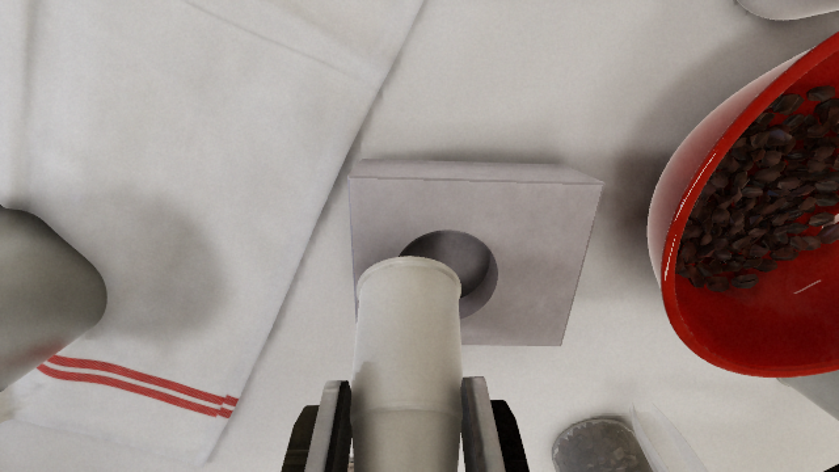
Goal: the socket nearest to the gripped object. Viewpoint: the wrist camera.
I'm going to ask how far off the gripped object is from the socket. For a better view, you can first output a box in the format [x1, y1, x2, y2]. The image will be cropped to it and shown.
[200, 122, 550, 472]
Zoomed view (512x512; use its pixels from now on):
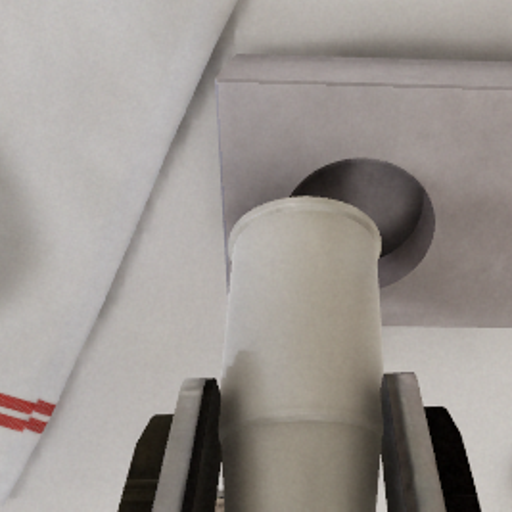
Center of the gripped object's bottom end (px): (305, 245)
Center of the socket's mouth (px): (358, 229)
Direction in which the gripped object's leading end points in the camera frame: [-0.03, -0.71, 0.70]
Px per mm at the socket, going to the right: 3.1
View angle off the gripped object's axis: 55 degrees
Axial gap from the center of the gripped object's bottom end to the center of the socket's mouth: 9.0 mm
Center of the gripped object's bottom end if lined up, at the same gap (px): (360, 245)
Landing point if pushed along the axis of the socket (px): (305, 229)
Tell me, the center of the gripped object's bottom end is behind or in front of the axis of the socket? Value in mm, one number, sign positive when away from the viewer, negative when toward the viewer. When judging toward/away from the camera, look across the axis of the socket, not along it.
-1.4
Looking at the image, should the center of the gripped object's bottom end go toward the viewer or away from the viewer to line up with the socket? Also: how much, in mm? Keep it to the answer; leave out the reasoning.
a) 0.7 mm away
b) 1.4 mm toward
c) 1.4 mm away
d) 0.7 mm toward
c
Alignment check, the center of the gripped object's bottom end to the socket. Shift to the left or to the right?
Right
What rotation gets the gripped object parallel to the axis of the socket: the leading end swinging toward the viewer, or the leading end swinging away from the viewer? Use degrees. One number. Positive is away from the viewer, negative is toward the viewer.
+22
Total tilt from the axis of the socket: 22 degrees
